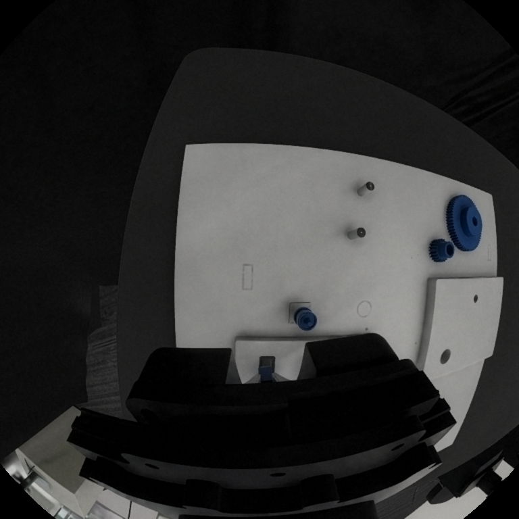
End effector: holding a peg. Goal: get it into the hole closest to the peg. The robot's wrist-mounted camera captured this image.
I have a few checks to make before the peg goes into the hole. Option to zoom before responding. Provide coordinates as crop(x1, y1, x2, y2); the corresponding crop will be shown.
crop(210, 320, 310, 420)
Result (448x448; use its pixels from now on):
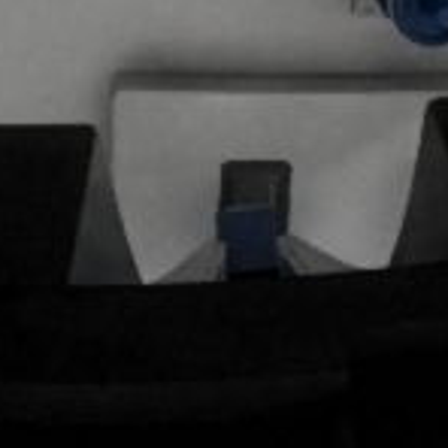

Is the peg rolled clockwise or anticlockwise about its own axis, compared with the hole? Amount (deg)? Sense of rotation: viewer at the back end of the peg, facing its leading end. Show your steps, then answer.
Across its leading end, its midline runs from (231, 256) to (269, 252)
Matched to the hole, that would run from (231, 253) to (269, 254)
So it's rolled about 8° anticlockwise
Final answer: anticlockwise, 8°

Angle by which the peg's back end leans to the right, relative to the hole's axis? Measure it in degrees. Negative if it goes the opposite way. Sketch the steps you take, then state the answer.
Leading end at (250, 254)
10 mm back along its center line: (251, 269)
If it were straight, that would be at (253, 281)
The difference has a component of 0.2 px to the left
At about 6.09 px/mm, that's 0.2 / 6.09 = 0.0 mm
Its back end leans asin(0.0 / 10) = 0° that way
Final answer: 0

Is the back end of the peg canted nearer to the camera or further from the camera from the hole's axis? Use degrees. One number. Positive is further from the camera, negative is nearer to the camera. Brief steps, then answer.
If it were straight, the peg would be seen about 29° from end-on
It's seen about 15° from end-on
Its back end leans 29 - 15 = 14° nearer to the camera, so its leading end points further from the camera
Final answer: -14

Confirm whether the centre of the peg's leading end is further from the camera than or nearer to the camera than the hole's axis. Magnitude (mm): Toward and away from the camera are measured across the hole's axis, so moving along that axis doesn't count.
further, 4.4 mm

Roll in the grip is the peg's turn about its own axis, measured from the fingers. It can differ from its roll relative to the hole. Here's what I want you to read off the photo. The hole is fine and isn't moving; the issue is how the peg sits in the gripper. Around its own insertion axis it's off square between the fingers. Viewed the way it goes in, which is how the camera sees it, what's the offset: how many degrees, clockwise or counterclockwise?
3 degrees counterclockwise

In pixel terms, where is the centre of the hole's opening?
(253, 221)

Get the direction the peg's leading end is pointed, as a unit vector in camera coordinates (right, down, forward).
[0.00, 0.25, 0.97]

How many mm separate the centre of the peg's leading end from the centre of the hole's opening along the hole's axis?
4.0 mm

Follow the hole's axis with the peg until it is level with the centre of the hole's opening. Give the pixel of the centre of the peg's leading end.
(249, 243)
